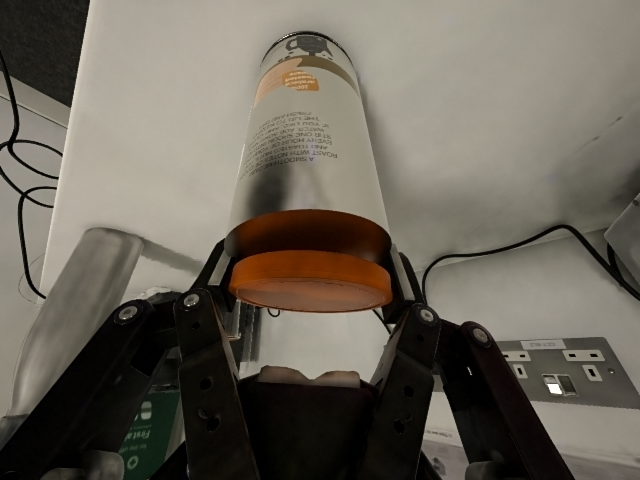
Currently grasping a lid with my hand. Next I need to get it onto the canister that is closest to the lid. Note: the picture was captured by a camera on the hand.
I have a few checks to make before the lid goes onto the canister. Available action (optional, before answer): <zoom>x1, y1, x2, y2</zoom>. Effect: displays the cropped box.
<zoom>160, 100, 480, 420</zoom>
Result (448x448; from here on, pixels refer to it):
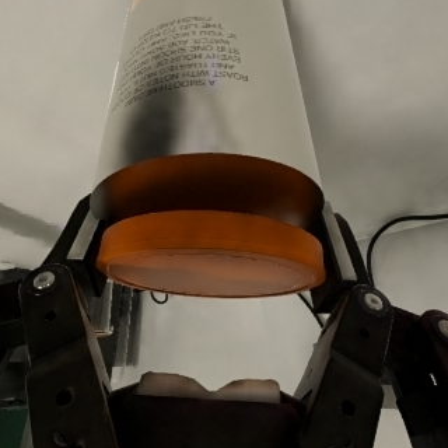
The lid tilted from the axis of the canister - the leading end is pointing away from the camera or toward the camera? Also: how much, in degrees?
0°
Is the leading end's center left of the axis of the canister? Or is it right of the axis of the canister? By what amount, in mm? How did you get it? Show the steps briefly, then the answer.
Leading end at (212, 253), canister at (209, 218)
Gap along the axis ≈ 7.0 mm
Pushed straight on, it lands at (212, 235)
Its miss has a component of 2.8 px right
Scale that way ≈ 2.86 px/mm
Offset = 2.8 / 2.86 = 1.0 mm
Answer: Right, 1.0 mm
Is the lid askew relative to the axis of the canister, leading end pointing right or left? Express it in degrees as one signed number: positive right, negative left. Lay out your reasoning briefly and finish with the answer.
Leading end at (212, 253)
10 mm back along its center line: (211, 282)
If it were straight, that would be at (213, 282)
The difference has a component of 2.0 px left
At about 2.87 px/mm, that's 2.0 / 2.87 = 0.7 mm
Its rear end leans asin(0.7 / 10) = 4° that way, so its leading end points right
Answer: 4
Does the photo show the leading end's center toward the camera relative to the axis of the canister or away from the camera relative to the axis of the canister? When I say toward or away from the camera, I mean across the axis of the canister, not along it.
Away
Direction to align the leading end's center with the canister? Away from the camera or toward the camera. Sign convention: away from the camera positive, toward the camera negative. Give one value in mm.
-16.2
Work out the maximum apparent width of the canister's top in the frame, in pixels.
235 px
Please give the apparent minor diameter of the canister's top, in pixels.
99 px
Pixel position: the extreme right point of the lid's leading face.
(316, 258)
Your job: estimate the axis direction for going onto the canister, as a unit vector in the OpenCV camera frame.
[-0.03, -0.89, 0.46]
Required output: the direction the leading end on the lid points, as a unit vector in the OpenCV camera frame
[0.04, -0.89, 0.46]
